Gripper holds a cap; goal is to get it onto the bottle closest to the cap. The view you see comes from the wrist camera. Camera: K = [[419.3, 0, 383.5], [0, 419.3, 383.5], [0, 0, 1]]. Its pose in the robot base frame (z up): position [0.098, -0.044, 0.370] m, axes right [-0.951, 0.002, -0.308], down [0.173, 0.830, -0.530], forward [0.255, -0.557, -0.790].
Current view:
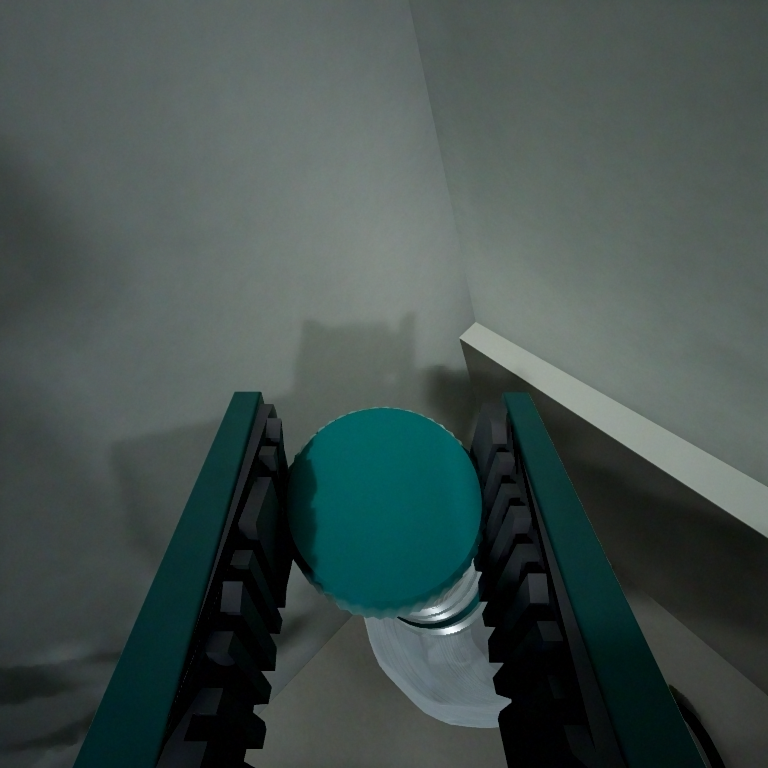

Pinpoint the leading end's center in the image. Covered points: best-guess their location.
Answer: [382, 515]

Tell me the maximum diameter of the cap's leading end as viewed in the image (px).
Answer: 188 px

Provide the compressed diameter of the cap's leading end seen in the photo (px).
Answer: 183 px

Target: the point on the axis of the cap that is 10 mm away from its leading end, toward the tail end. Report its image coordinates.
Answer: [384, 496]

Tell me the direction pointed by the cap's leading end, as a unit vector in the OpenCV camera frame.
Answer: [-0.02, 0.55, 0.84]

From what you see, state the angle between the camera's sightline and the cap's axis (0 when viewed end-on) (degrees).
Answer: 16 degrees

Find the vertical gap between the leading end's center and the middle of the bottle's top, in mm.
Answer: 25.0 mm

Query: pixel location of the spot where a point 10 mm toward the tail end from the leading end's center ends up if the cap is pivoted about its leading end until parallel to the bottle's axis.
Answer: [362, 496]

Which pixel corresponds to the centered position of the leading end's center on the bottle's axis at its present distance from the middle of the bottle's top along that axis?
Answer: [380, 514]

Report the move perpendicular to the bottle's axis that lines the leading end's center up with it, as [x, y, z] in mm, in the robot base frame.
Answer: [0.4, -0.1, 0.0]

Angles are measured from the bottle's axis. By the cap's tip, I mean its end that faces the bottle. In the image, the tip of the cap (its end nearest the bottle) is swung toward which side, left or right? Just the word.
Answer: left

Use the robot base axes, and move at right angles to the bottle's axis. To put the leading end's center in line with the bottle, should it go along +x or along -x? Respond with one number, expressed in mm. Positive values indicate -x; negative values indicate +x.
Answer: -0.4

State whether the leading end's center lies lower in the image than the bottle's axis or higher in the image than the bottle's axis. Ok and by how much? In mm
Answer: lower, 0.1 mm

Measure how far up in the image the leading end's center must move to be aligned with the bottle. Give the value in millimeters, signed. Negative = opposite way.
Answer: 0.1

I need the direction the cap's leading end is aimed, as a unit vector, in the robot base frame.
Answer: [0.33, -0.01, -0.94]
